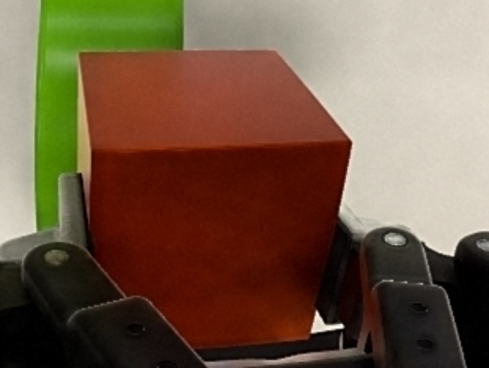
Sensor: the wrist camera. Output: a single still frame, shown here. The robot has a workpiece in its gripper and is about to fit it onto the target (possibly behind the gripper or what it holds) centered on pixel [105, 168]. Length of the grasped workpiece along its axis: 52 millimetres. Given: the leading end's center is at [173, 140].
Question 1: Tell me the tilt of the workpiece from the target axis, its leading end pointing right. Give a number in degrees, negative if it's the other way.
-6.5
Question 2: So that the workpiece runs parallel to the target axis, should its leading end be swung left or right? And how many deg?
6.5 degrees right
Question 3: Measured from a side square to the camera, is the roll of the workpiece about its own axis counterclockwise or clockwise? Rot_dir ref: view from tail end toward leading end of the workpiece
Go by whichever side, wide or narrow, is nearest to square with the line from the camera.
clockwise
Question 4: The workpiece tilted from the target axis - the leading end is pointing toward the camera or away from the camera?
toward
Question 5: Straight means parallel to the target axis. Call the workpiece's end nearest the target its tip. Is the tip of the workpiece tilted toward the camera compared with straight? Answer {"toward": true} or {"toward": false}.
{"toward": true}
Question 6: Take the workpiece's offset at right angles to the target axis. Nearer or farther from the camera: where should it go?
farther
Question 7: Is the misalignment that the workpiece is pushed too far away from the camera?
No
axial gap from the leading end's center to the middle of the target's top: 9 mm
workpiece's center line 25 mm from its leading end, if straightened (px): [179, 185]
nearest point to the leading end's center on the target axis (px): [103, 184]
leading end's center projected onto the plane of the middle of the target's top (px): [172, 126]
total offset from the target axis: 23 mm
